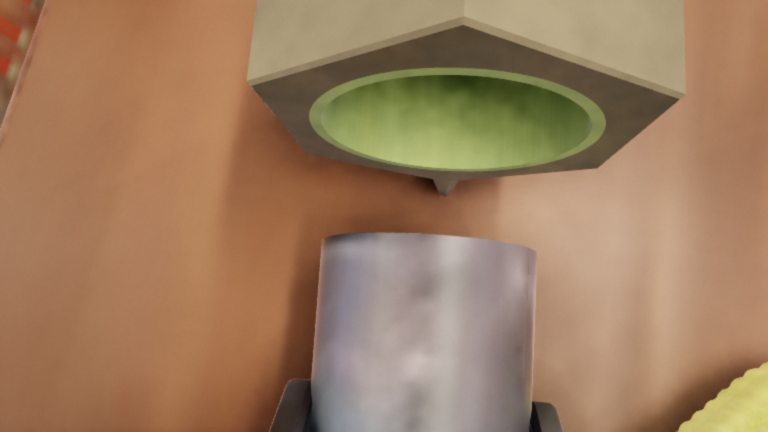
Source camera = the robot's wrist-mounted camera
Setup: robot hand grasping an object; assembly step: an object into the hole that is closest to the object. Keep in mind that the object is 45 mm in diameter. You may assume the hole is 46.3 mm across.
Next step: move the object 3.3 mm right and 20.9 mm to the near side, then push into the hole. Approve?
Yes. It's already straight, so go ahead.
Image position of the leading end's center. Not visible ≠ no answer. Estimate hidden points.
(427, 248)
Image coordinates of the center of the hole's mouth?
(451, 133)
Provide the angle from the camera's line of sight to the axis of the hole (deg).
71
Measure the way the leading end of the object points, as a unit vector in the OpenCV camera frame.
[0.07, -0.98, 0.17]
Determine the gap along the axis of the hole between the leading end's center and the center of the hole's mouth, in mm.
18.4
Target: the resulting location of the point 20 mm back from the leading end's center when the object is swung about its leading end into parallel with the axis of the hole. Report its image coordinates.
(421, 344)
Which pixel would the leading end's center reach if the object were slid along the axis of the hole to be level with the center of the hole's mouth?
(432, 165)
